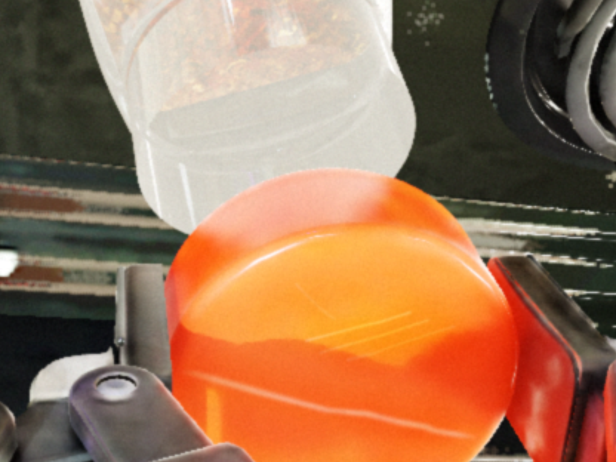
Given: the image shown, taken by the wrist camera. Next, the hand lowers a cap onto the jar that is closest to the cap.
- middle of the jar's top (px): (276, 156)
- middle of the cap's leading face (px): (318, 315)
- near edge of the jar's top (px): (249, 52)
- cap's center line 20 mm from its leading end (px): (340, 383)
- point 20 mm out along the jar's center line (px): (298, 243)
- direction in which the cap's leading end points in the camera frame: [-0.03, -0.49, 0.87]
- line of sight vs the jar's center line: 48 degrees
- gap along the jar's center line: 27 mm
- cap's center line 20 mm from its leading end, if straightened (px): (344, 417)

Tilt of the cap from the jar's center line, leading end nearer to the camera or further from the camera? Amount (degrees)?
further, 24 degrees

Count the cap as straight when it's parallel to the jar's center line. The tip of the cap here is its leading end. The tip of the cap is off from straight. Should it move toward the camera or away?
toward

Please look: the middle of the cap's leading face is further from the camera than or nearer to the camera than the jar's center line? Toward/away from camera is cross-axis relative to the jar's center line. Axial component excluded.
further

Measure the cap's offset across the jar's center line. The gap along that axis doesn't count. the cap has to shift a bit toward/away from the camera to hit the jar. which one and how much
toward, 12 mm
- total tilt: 24 degrees
